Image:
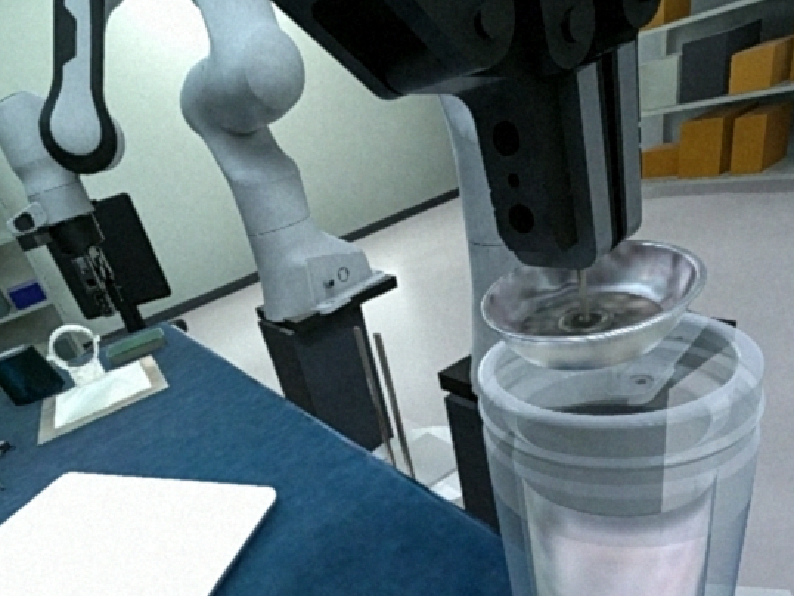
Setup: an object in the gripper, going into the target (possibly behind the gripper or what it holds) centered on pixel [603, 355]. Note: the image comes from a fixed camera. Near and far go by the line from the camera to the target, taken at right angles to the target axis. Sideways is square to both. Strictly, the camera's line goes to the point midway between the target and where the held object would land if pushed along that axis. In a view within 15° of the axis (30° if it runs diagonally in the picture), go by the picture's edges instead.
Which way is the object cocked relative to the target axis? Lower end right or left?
right

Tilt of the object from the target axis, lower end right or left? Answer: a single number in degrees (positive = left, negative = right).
-3

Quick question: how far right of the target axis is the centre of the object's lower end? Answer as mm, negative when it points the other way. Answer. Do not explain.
-3.5

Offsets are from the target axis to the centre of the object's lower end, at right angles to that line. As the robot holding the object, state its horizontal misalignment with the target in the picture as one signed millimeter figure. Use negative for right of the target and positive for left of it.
+3.5 mm

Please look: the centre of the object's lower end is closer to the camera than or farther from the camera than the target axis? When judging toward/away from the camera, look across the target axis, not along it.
farther

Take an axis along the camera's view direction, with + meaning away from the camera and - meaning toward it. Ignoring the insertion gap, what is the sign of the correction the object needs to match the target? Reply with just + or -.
-

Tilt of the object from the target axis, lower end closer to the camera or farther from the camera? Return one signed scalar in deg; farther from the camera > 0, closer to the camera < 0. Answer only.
+7

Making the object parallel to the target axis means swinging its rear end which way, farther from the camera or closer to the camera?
farther
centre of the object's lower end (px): [587, 337]
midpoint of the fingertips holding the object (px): [571, 220]
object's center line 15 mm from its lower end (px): [582, 285]
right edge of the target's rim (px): [738, 348]
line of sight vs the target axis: 62 degrees
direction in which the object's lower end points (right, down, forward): [0.36, 0.77, 0.53]
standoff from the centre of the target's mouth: 4.8 mm
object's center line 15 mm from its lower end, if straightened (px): [585, 281]
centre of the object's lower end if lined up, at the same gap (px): [603, 338]
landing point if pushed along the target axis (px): [587, 354]
